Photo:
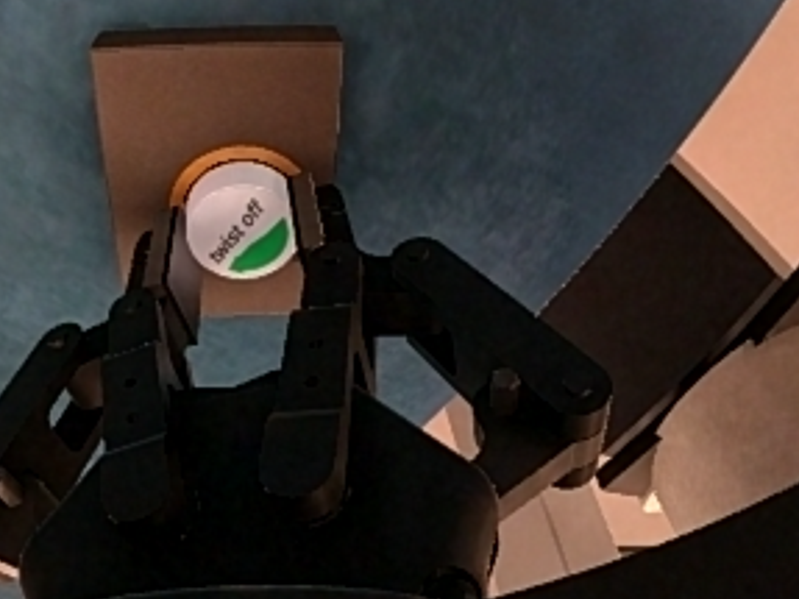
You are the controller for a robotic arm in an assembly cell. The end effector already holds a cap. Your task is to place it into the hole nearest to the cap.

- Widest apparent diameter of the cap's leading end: 112 px
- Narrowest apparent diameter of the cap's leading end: 93 px
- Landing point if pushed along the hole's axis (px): (242, 205)
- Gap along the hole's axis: 3.2 mm
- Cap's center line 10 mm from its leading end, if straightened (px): (243, 230)
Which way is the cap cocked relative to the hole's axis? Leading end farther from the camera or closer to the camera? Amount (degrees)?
0°
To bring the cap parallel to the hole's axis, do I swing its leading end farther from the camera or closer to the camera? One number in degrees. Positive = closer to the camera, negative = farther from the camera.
0
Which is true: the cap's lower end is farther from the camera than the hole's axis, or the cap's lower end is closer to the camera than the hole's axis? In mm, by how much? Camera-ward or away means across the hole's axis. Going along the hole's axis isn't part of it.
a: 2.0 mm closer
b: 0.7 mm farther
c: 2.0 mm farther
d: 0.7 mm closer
a
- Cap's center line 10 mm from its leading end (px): (243, 230)
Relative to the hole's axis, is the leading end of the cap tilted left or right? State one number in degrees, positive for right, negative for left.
1
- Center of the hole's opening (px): (242, 210)
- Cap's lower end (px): (242, 210)
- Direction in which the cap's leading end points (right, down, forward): [-0.03, -0.56, 0.83]
